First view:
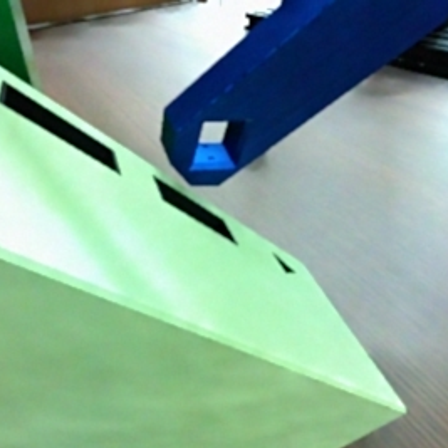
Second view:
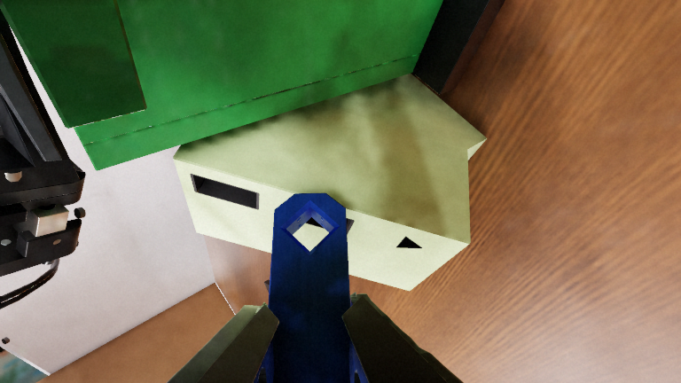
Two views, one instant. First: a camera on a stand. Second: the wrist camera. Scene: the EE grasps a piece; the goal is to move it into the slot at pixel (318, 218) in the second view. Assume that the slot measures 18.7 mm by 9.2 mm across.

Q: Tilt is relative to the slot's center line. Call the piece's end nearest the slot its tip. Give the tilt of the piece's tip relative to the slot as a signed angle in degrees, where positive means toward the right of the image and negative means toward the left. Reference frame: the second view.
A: -14.4°
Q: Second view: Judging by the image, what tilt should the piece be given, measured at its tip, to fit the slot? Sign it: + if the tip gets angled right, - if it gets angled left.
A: 14.4°
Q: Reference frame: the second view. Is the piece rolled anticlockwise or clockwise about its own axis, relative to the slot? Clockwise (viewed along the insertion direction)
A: Anticlockwise
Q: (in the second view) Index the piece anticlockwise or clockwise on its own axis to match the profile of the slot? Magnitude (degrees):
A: 10.5° clockwise
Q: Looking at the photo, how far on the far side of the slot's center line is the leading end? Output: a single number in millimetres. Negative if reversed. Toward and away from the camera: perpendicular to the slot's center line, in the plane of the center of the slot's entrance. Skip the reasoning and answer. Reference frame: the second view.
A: -12.5
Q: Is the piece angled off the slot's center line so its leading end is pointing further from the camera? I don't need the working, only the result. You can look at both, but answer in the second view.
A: No
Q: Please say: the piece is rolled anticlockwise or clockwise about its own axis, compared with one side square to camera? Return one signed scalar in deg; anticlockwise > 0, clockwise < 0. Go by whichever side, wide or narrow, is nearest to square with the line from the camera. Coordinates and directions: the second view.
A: 3.2
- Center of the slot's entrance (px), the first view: (196, 211)
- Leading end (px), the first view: (175, 163)
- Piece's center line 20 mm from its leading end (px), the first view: (260, 95)
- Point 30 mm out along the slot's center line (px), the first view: (321, 63)
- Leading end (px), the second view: (311, 200)
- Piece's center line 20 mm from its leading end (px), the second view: (310, 274)
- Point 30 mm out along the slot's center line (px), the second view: (291, 318)
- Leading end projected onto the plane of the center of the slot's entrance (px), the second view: (313, 193)
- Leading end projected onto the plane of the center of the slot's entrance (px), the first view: (168, 172)
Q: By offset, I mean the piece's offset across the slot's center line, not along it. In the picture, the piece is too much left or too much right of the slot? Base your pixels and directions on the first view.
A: Too much left
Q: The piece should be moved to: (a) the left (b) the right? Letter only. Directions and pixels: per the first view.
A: b
